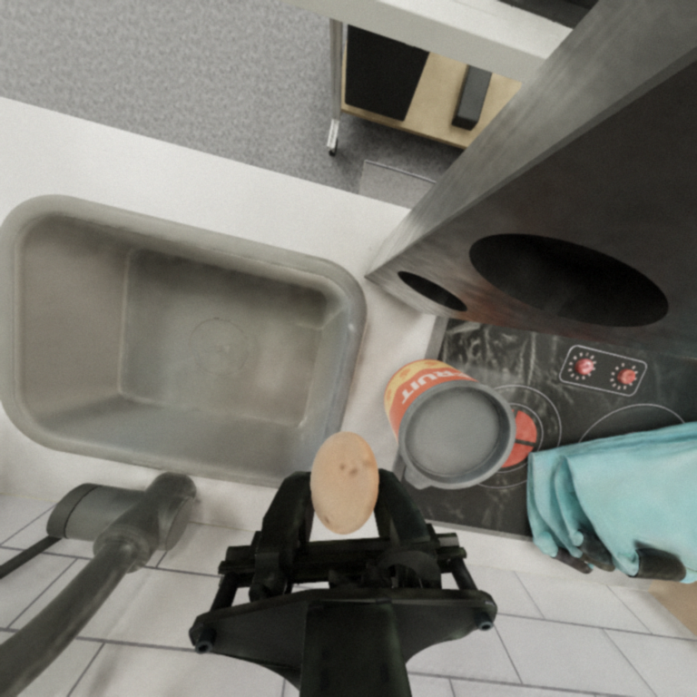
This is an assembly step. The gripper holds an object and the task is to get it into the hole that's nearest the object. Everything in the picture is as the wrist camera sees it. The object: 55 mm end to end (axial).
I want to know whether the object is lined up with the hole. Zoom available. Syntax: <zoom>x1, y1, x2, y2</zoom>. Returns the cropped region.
<zoom>100, 190, 500, 590</zoom>
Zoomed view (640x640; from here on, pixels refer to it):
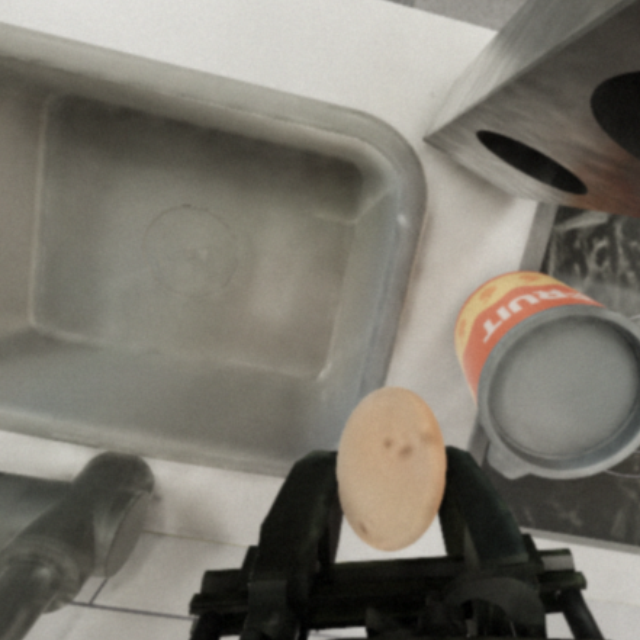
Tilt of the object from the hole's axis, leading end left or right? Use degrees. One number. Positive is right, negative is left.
-27
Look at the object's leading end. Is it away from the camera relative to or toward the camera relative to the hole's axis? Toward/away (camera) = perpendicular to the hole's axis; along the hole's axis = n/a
Away
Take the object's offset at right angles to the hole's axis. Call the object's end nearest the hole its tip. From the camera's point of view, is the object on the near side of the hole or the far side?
The far side.
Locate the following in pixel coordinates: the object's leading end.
(394, 390)
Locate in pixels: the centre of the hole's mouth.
(529, 163)
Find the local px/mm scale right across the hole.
3.8
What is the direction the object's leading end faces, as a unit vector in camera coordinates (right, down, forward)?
[0.04, -0.99, -0.15]
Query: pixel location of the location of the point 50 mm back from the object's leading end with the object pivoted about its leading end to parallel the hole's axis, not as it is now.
(322, 506)
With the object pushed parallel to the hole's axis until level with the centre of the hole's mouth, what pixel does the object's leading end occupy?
(528, 173)
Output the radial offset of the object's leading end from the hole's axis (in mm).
12.4 mm
